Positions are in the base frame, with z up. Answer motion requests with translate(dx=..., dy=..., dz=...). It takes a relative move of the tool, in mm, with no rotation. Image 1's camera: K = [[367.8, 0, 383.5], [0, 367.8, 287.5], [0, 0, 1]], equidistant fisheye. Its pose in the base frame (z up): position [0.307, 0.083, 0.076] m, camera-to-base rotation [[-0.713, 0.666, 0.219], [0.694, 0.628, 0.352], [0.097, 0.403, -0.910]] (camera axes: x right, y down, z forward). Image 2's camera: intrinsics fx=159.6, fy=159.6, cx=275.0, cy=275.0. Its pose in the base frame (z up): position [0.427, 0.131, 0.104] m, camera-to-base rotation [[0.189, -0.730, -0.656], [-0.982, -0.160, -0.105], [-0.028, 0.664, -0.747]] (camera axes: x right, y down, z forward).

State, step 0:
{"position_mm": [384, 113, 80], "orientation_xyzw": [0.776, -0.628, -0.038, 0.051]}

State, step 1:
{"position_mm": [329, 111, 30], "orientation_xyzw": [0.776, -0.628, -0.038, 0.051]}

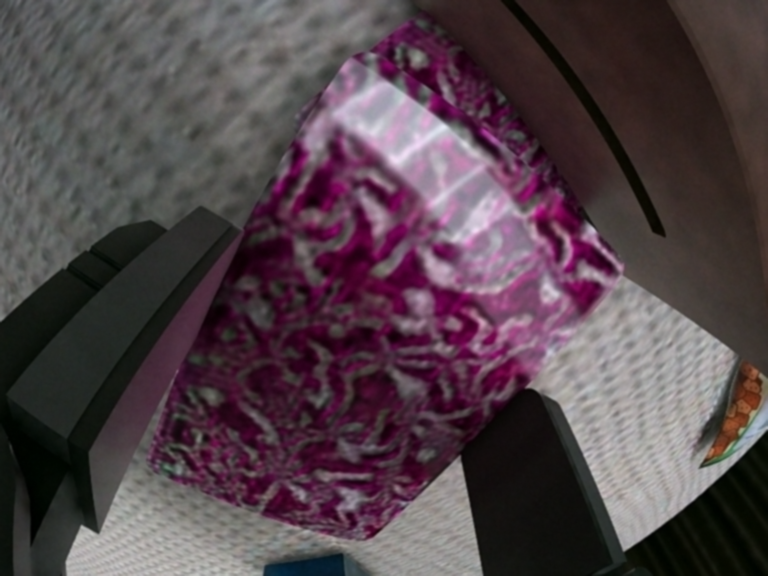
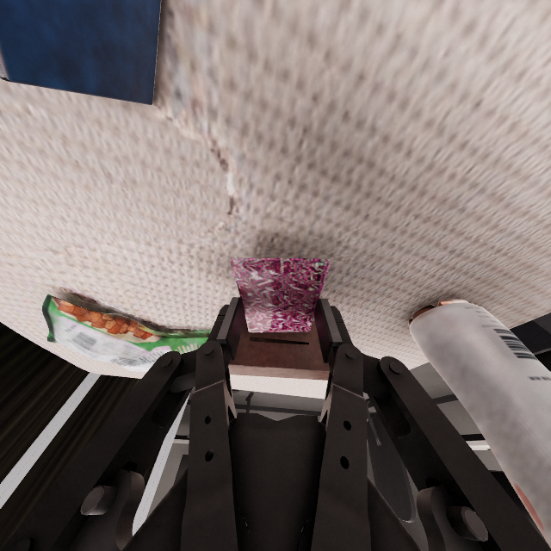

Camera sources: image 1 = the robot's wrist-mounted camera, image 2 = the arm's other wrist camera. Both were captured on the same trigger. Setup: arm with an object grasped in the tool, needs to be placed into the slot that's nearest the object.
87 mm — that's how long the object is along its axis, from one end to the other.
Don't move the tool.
translate(dx=0, dy=0, dz=0)

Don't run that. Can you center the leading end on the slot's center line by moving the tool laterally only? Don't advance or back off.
translate(dx=0, dy=-4, dz=2)
